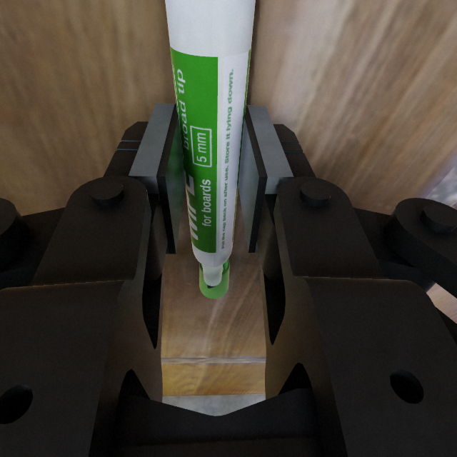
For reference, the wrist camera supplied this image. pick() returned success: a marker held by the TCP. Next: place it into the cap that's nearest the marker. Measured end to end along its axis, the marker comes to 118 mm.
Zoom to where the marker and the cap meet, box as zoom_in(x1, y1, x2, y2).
zoom_in(160, 210, 290, 340)
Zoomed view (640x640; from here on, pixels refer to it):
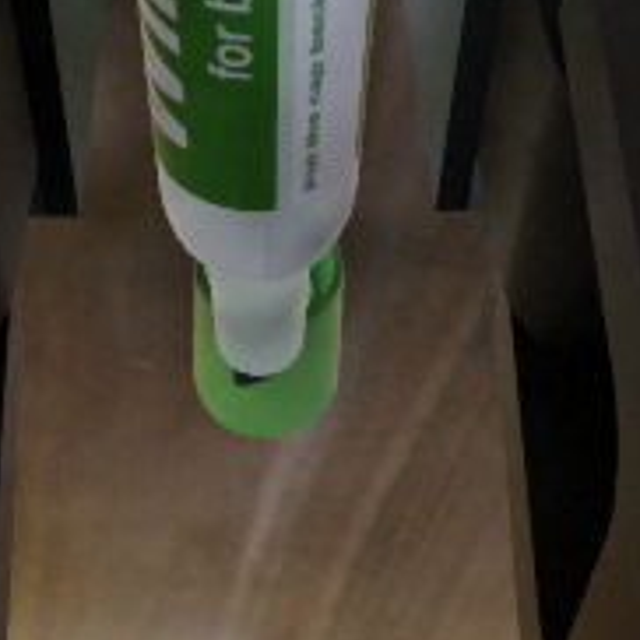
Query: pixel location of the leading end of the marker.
(251, 380)
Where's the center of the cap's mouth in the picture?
(269, 263)
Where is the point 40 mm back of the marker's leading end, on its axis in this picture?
(246, 98)
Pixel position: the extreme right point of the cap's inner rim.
(333, 264)
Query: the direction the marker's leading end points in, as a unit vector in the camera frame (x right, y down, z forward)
[-0.04, 0.69, 0.72]
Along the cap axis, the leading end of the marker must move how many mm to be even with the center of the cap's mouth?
2.0 mm
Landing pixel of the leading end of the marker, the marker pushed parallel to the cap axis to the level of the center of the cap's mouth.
(251, 390)
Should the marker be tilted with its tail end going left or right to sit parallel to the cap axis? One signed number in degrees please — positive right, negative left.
0.7
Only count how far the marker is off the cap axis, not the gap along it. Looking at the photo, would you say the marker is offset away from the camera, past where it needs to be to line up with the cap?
No
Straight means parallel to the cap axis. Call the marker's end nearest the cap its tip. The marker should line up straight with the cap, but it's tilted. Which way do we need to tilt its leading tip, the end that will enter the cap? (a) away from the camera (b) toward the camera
a
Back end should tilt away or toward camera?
toward
